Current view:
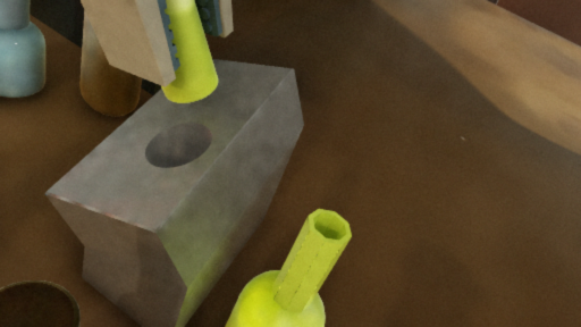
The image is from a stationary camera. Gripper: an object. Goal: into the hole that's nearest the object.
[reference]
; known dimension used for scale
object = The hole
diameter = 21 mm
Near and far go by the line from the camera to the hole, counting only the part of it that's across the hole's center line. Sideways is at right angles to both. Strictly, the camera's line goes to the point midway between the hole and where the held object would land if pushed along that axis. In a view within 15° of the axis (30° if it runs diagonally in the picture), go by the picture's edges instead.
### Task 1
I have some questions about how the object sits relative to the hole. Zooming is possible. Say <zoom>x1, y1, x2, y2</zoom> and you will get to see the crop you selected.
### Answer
<zoom>70, 10, 270, 210</zoom>
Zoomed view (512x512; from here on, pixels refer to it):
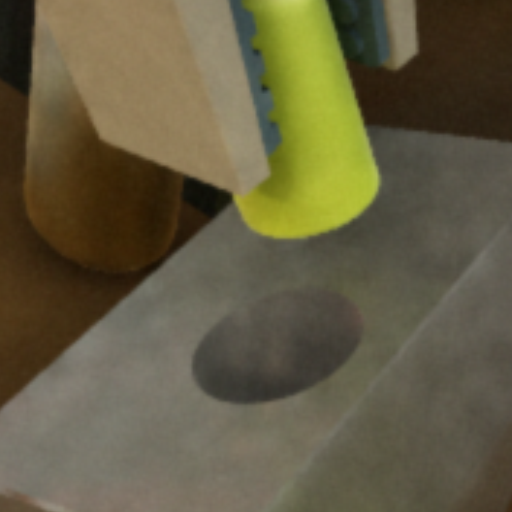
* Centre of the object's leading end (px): [312, 200]
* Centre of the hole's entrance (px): [277, 343]
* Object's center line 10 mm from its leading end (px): [286, 126]
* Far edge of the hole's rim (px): [262, 297]
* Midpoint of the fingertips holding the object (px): [259, 69]
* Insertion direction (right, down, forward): [0.16, 0.73, 0.66]
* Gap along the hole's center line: 12 mm
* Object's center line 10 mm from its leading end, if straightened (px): [285, 126]
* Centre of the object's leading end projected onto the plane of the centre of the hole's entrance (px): [341, 280]
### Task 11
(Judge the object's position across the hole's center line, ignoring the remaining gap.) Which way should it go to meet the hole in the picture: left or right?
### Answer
Left
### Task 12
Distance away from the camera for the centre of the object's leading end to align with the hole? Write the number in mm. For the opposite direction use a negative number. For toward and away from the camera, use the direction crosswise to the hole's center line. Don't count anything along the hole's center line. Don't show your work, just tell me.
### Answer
-8
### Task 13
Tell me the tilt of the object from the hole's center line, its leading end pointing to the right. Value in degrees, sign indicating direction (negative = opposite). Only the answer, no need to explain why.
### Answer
-0.1
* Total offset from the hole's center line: 13 mm
